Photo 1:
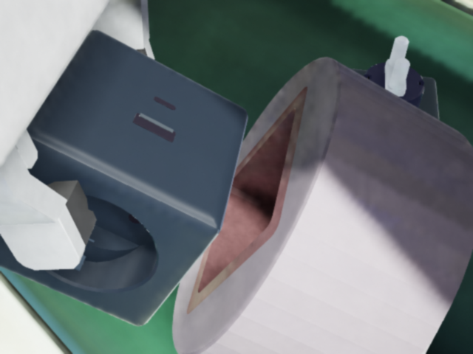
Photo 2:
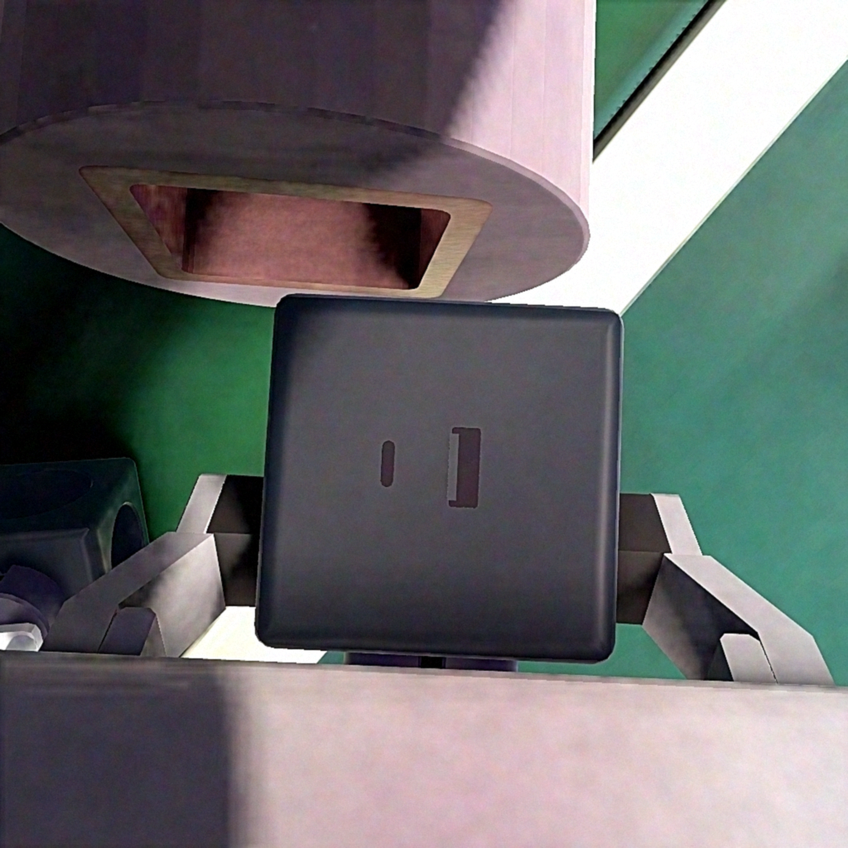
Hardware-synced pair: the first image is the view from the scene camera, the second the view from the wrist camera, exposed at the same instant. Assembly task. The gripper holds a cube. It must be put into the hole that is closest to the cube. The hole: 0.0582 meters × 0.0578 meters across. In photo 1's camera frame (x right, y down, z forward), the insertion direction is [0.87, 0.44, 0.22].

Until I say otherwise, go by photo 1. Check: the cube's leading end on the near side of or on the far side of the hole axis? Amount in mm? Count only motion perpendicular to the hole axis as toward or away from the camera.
near side, 31.6 mm
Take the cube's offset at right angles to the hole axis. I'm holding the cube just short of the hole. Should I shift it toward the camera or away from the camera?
I should shift it away from the camera.
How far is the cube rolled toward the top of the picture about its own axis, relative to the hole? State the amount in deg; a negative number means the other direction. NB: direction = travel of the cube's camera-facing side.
8
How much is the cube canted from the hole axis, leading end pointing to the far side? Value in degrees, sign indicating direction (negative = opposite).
-1
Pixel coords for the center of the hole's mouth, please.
(246, 200)
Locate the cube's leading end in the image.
(200, 220)
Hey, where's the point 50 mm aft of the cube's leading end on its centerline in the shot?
(55, 149)
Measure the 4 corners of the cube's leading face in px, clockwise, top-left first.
(252, 113), (225, 232), (146, 329), (183, 211)
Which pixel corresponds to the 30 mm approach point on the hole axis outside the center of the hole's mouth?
(175, 165)
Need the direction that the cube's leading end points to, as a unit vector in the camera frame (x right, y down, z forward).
[0.87, 0.45, 0.21]
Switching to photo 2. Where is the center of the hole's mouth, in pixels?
(298, 246)
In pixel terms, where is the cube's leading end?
(446, 328)
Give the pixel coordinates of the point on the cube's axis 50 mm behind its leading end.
(433, 586)
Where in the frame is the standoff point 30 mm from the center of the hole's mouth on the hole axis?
(291, 385)
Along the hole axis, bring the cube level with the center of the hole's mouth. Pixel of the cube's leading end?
(449, 233)
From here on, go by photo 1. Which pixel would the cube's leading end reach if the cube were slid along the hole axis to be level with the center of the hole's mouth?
(251, 244)
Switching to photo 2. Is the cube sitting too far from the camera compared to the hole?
No
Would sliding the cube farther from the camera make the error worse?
No
